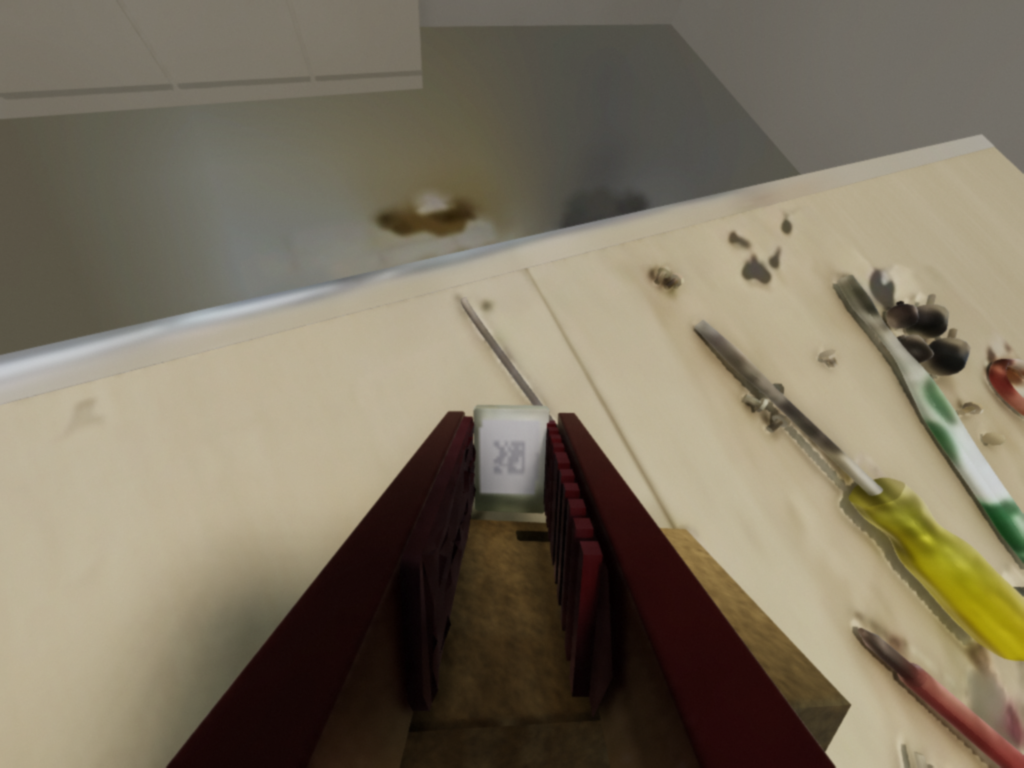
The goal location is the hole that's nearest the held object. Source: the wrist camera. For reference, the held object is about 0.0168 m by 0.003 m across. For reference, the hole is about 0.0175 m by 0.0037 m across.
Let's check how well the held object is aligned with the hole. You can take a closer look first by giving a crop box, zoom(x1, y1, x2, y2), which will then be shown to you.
zoom(400, 280, 690, 570)
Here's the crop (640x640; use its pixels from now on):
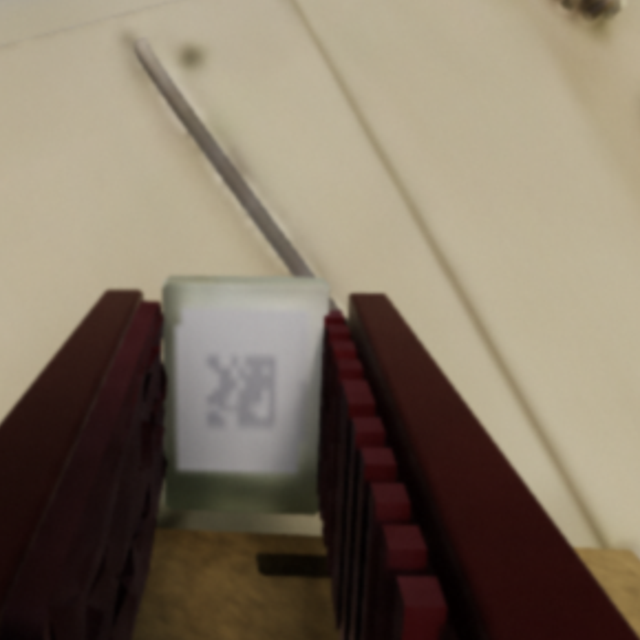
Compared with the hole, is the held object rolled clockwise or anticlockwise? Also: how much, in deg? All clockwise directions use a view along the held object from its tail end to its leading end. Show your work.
Across its leading end, its midline runs from (165, 504) to (319, 509)
Matched to the hole, that would run from (165, 512) to (317, 502)
So it's rolled about 9° clockwise
So: clockwise, 9°
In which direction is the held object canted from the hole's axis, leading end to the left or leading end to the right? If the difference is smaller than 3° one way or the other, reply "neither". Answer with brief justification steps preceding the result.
Leading end at (242, 507)
20 mm back along its center line: (246, 333)
If it were straight, that would be at (272, 337)
The difference has a component of 26.5 px to the left
At about 9.77 px/mm, that's 26.5 / 9.77 = 2.7 mm
Its tail end leans asin(2.7 / 20) = 8° that way, so its leading end points to the right
So: right
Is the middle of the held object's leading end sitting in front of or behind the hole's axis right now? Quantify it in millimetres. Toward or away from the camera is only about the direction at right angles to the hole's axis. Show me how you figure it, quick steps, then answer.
Leading end at (242, 507), hole at (331, 566)
Gap along the axis ≈ 7.7 mm
Pushed straight in, it lands at (232, 567)
Its miss has a component of 25.7 px toward the viewer
Scale that way ≈ 5.98 px/mm
Offset = 25.7 / 5.98 = 4.3 mm
So: in front, 4.3 mm
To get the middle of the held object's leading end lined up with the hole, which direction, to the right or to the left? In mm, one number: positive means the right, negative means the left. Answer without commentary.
10.9
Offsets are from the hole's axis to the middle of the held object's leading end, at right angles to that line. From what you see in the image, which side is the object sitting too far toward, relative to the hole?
The left
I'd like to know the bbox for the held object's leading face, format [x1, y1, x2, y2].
[163, 496, 320, 517]
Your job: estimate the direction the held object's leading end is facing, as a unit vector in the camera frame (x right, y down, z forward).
[-0.02, 0.97, 0.22]
